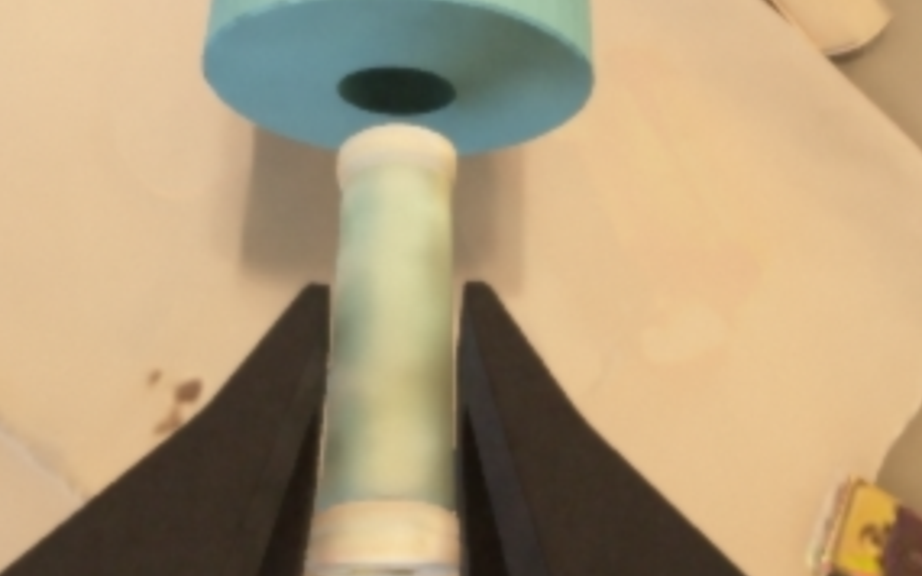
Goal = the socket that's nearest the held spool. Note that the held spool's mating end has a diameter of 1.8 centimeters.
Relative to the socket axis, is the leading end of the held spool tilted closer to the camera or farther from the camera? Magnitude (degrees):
farther, 12°
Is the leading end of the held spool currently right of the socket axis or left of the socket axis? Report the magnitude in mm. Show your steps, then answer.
Leading end at (397, 152), socket at (396, 92)
Gap along the axis ≈ 10.3 mm
Pushed straight in, it lands at (400, 91)
Its miss has a component of 3.8 px right
Scale that way ≈ 6.28 px/mm
Offset = 3.8 / 6.28 = 0.6 mm
Answer: right, 0.6 mm
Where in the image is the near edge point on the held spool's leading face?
(398, 119)
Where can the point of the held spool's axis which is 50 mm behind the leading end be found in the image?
(387, 508)
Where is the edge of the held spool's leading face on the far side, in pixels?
(395, 182)
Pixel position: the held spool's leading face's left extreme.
(338, 150)
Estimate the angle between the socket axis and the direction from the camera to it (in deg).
66°
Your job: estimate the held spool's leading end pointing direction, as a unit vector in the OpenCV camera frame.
[0.03, -0.81, 0.58]
